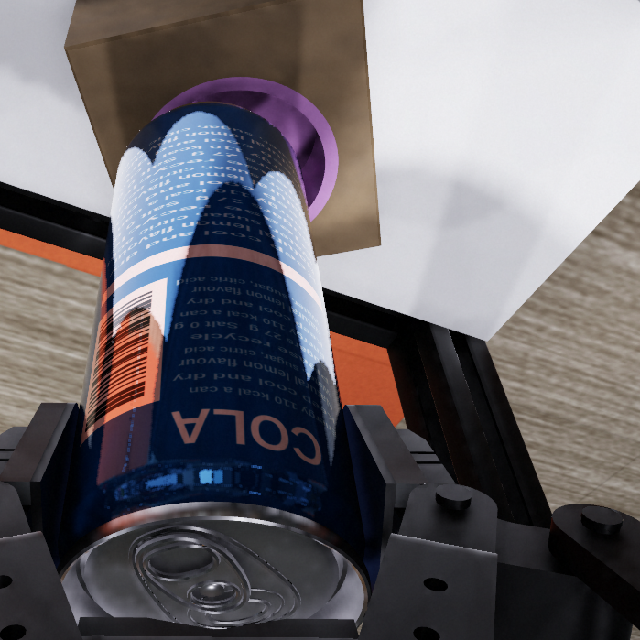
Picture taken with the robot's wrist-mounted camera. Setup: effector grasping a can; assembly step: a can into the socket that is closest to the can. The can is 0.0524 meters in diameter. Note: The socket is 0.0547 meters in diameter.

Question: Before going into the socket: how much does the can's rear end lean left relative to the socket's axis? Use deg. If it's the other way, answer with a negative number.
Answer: 1

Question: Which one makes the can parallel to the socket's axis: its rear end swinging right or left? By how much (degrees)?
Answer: 1° right

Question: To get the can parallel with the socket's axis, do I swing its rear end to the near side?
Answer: no

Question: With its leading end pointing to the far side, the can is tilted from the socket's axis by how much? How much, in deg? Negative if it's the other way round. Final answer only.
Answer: 2

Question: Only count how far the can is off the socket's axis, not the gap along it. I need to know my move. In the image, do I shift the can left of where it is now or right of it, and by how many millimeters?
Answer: Right of it, 8.3 mm

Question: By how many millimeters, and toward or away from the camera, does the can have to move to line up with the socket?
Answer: 9.1 mm away from the camera.

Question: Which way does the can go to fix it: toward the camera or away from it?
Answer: Away from the camera, 9.1 mm.

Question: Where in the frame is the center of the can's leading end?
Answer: (209, 174)

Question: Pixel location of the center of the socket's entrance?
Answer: (236, 172)

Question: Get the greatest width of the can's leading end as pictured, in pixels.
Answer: 162

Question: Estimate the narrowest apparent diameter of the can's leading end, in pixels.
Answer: 141

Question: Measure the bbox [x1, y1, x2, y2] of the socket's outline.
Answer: [148, 90, 324, 242]

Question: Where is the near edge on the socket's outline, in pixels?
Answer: (233, 90)

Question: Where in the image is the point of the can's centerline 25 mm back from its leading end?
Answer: (209, 224)

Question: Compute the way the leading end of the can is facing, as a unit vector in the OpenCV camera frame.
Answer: [0.00, -0.67, 0.74]

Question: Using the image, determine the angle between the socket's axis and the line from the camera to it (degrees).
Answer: 33

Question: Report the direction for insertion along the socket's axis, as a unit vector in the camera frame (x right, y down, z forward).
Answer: [-0.01, -0.69, 0.72]

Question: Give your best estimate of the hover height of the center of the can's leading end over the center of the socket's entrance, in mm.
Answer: 14.5

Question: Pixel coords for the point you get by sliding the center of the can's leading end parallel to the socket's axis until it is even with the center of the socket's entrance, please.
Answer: (208, 148)
